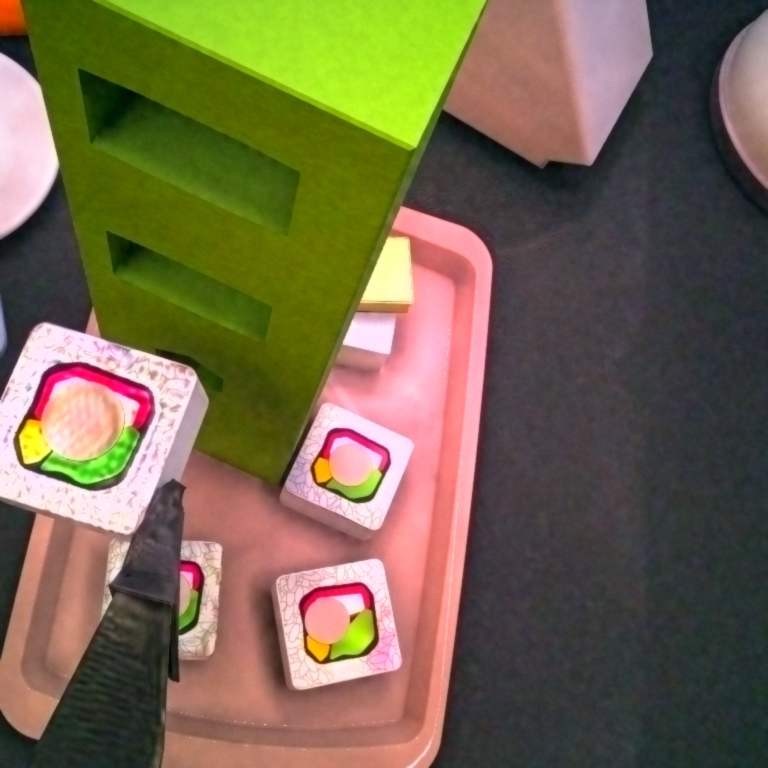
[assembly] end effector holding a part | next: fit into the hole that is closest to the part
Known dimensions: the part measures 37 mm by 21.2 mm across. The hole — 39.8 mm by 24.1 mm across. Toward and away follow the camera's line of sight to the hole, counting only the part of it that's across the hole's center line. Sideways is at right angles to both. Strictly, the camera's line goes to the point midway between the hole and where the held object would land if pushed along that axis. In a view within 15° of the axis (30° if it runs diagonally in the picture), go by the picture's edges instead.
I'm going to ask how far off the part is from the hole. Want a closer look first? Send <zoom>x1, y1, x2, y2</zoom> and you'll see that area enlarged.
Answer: <zoom>0, 80, 450, 530</zoom>
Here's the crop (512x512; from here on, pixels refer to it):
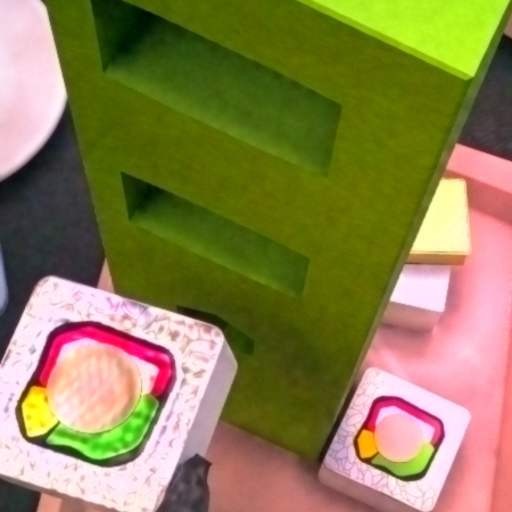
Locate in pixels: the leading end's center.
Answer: [145, 316]
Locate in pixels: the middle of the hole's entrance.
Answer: [215, 239]
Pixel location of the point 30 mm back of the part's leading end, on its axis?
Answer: [86, 461]
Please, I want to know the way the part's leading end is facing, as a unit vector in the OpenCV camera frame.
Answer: [0.29, -0.91, 0.28]
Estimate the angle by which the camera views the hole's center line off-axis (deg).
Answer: 68.4°
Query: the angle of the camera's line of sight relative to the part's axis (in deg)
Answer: 77.3°
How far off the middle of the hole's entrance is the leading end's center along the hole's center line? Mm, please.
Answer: 20.7 mm
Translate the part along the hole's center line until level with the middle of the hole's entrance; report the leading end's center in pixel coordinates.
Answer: [194, 230]
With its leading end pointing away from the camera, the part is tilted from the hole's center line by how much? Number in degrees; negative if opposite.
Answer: -3.6
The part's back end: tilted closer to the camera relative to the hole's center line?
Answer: no
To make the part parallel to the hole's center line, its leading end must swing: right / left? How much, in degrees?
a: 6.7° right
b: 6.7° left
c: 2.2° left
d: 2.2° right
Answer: a
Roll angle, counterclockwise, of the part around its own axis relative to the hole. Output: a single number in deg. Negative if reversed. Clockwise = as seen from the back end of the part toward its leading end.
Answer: 7.1
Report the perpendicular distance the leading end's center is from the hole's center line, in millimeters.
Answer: 4.7 mm
